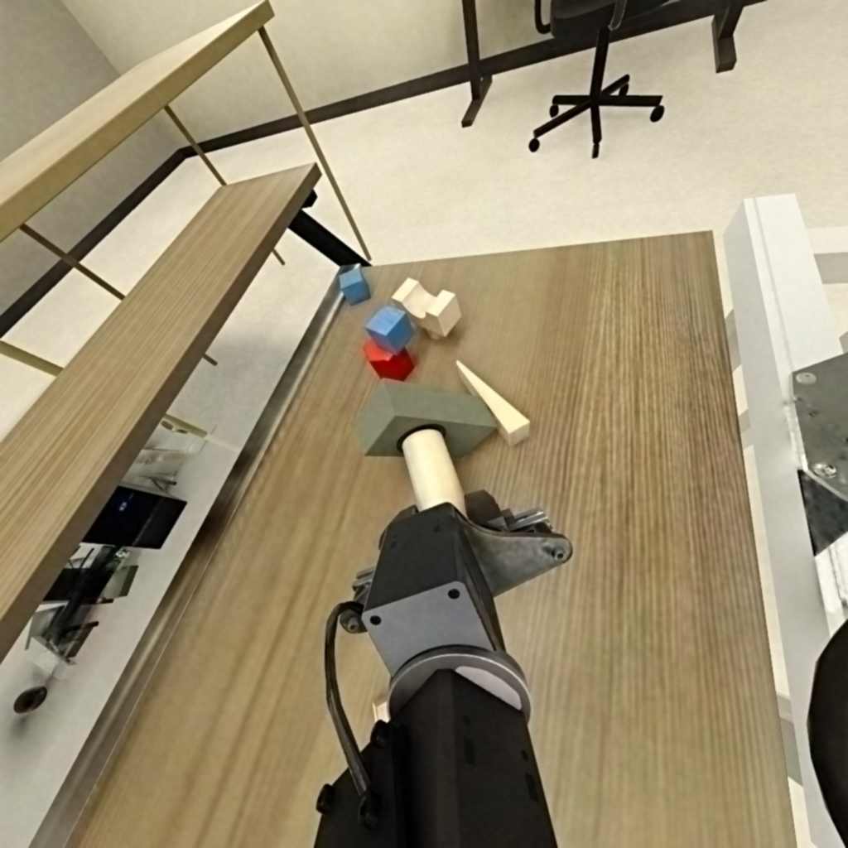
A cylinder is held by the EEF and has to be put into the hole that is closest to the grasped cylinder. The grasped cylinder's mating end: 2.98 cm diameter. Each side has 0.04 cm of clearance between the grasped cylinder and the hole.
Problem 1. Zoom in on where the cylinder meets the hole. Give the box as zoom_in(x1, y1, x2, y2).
zoom_in(370, 410, 490, 530)
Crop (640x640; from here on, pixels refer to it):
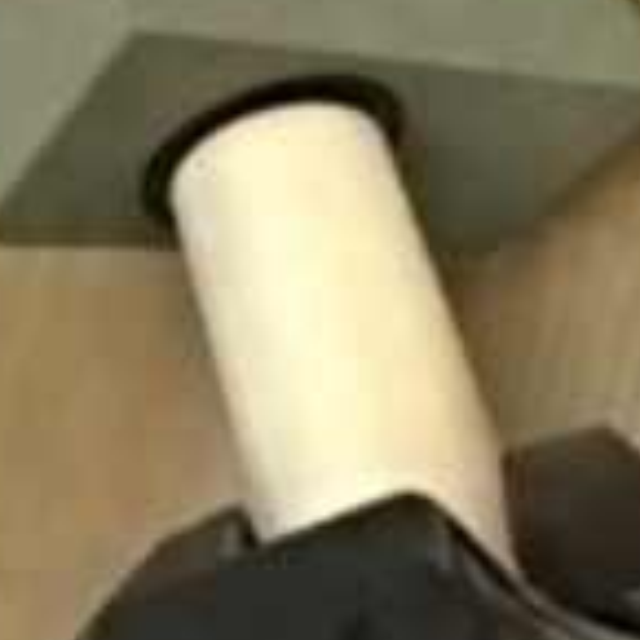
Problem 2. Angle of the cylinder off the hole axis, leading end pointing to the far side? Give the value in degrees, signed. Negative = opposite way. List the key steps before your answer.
If it were straight, the cylinder would be seen about 62° from end-on
It's seen about 60° from end-on
Its back end leans 62 - 60 = 2° to the near side, so its leading end points to the far side
Answer: 2
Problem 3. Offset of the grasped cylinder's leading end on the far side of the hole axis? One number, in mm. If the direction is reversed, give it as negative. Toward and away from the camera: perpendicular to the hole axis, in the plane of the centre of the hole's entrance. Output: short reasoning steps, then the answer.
Leading end at [277, 165], hole at [275, 158]
Gap along the axis ≈ 2.8 mm
Pushed straight in, it lands at [270, 148]
Its miss has a component of 11.5 px to the near side
Scale that way ≈ 3.54 px/mm
Offset = 11.5 / 3.54 = 3.2 mm
Answer: -3.2
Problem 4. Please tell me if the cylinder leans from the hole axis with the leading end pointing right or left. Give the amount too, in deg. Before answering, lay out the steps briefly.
Leading end at [277, 165]
30 mm back along its center line: [340, 366]
If it were straight, that would be at [350, 366]
The difference has a component of 9.6 px left
At about 8.1 px/mm, that's 9.6 / 8.1 = 1.2 mm
Its back end leans asin(1.2 / 30) = 2° that way, so its leading end points right
Answer: Right, 2°
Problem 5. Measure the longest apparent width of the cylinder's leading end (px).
221 px
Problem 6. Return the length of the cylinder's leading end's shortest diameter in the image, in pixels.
112 px
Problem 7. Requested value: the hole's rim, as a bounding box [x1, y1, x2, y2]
[166, 92, 379, 219]
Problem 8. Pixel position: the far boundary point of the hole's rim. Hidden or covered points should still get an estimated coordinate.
[292, 206]
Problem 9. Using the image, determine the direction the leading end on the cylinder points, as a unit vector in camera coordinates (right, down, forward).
[-0.26, -0.80, 0.54]
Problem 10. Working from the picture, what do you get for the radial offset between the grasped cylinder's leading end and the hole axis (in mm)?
3.2 mm
